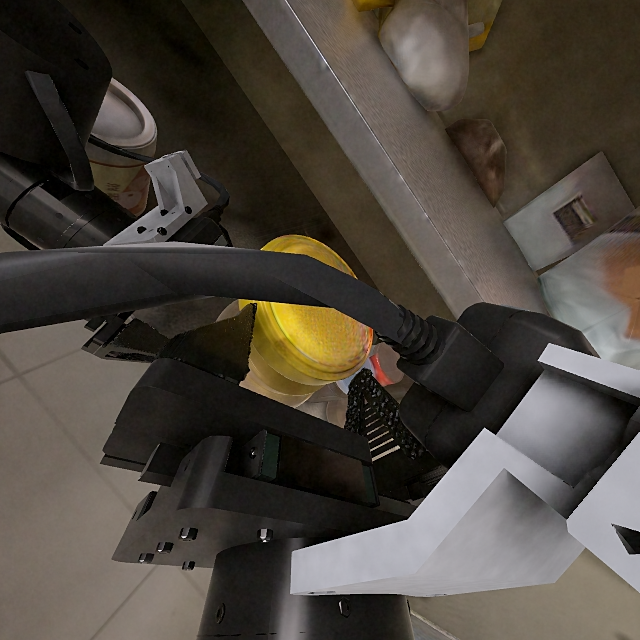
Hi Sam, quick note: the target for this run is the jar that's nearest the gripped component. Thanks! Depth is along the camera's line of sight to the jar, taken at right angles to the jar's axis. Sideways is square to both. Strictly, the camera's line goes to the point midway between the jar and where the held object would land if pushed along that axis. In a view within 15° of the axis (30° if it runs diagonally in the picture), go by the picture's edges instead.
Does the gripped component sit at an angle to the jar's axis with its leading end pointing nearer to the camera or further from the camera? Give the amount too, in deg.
Nearer, 0.7°
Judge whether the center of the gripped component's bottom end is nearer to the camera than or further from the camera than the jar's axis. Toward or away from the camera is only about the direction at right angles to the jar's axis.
Nearer
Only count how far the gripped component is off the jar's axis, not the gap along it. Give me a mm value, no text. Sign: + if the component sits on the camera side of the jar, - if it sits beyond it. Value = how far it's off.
3.9
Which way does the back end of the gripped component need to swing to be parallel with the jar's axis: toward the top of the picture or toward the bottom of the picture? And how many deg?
Up, 3.4°
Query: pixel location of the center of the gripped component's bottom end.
(309, 310)
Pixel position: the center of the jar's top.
(297, 333)
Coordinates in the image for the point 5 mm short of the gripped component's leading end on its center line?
(313, 308)
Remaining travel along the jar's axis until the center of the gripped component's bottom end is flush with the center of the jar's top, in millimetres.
35.0 mm
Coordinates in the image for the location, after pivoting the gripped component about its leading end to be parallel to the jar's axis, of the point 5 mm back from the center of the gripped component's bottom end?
(313, 308)
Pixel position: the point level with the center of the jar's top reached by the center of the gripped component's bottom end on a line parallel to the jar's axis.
(288, 325)
